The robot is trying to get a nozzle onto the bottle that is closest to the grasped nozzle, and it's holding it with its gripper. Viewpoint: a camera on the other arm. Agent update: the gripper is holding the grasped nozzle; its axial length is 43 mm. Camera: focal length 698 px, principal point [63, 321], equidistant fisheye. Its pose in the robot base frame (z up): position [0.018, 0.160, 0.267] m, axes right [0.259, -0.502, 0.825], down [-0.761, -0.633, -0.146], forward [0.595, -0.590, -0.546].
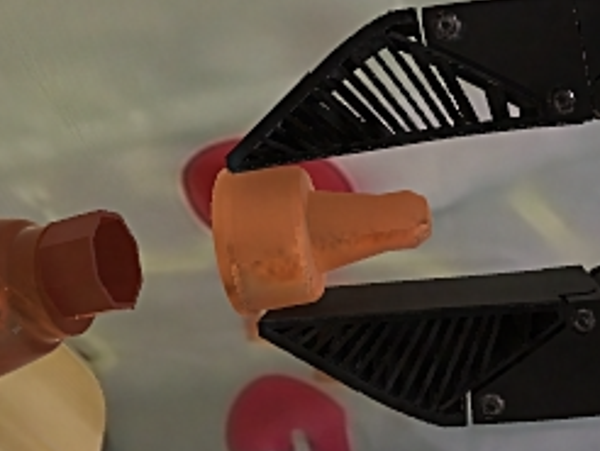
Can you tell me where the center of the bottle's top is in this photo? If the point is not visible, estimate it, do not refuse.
[117, 259]
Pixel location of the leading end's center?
[235, 243]
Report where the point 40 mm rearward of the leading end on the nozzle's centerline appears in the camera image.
[419, 219]
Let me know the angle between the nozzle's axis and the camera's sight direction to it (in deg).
74.1°
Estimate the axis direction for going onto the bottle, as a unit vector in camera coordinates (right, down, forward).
[-0.83, 0.15, 0.55]
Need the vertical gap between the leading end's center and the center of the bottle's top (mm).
28.9 mm
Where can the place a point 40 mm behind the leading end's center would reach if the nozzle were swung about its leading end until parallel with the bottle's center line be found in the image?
[417, 207]
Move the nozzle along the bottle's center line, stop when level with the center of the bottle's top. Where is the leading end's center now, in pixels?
[120, 267]
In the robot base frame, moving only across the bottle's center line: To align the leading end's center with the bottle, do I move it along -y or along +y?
+y
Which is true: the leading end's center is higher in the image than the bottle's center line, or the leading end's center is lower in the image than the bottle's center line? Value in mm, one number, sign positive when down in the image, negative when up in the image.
+1.9
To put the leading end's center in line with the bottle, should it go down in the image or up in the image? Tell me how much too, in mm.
Up, 1.9 mm
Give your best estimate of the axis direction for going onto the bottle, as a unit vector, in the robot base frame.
[0.00, 0.00, -1.00]
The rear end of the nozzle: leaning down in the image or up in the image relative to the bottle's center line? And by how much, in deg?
Down, 3.7°
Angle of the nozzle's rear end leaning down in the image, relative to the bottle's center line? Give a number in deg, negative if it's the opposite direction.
+3.7
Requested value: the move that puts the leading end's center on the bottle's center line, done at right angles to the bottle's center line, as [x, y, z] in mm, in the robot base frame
[0.9, 1.7, 0.0]
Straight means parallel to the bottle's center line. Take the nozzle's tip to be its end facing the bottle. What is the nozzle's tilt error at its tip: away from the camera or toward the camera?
The tip is off by 2.1° toward the camera.
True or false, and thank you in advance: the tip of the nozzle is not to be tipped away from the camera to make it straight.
False
